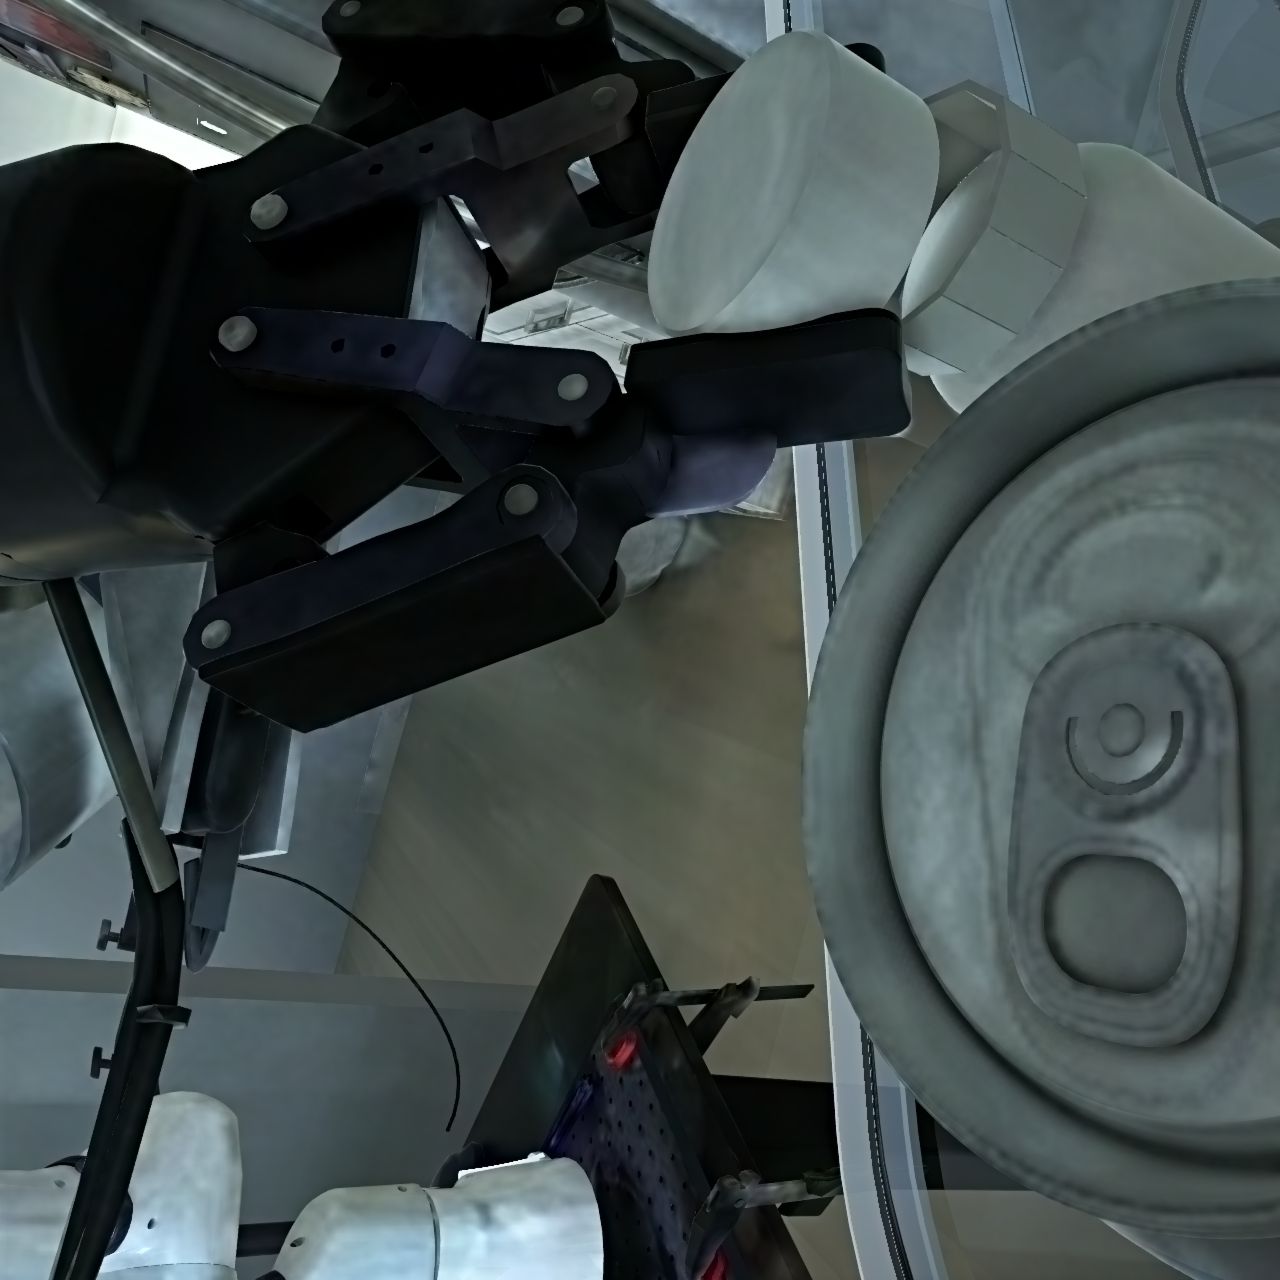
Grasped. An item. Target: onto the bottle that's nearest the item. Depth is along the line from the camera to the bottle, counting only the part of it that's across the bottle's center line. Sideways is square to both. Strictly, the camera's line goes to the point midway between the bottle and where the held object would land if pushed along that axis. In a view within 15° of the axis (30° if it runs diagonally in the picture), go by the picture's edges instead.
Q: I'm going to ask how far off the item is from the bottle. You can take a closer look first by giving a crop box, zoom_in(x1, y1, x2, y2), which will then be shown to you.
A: zoom_in(570, 0, 1130, 560)
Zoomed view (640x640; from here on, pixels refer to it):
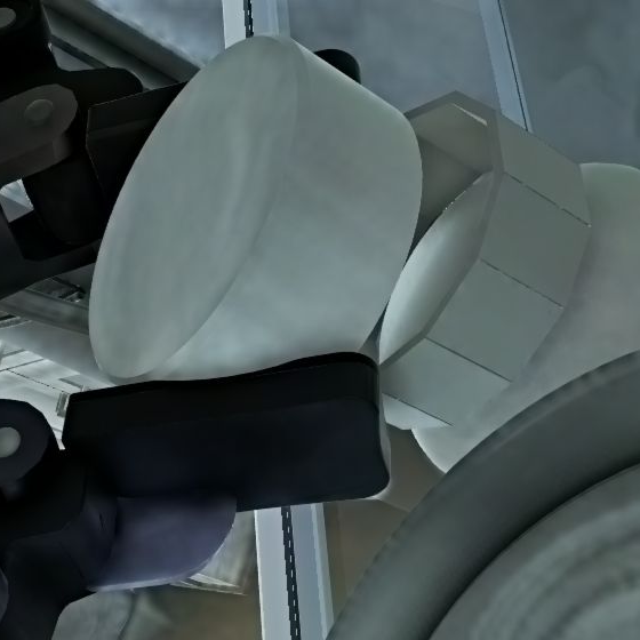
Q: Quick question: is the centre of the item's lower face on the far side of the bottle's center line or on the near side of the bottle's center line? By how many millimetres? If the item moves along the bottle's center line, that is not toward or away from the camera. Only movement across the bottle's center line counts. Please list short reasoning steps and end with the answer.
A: Leading end at (294, 276), bottle at (383, 246)
Gap along the axis ≈ 7.0 mm
Pushed straight on, it lands at (334, 297)
Its miss has a component of 17.8 px to the far side
Scale that way ≈ 4.01 px/mm
Offset = 17.8 / 4.01 = 4.4 mm
Answer: 4.4 mm to the far side
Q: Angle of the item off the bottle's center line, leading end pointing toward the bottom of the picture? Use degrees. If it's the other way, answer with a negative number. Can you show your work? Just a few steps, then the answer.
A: Leading end at (294, 276)
10 mm back along its center line: (234, 243)
If it were straight, that would be at (233, 244)
The difference has a component of 2.1 px toward the top of the picture
At about 8.6 px/mm, that's 2.1 / 8.6 = 0.2 mm
Its back end leans asin(0.2 / 10) = 1° that way, so its leading end points toward the bottom of the picture
Answer: 1
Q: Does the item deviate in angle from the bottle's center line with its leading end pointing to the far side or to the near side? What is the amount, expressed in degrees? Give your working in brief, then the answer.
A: If it were straight, the item would be seen about 61° from end-on
It's seen about 60° from end-on
Its back end leans 61 - 60 = 1° to the near side, so its leading end points to the far side
Answer: 1° to the far side
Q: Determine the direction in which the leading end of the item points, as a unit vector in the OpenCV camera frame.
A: [0.84, 0.23, 0.49]
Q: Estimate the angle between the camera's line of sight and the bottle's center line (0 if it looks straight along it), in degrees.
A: 58
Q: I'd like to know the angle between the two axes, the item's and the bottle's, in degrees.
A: 2
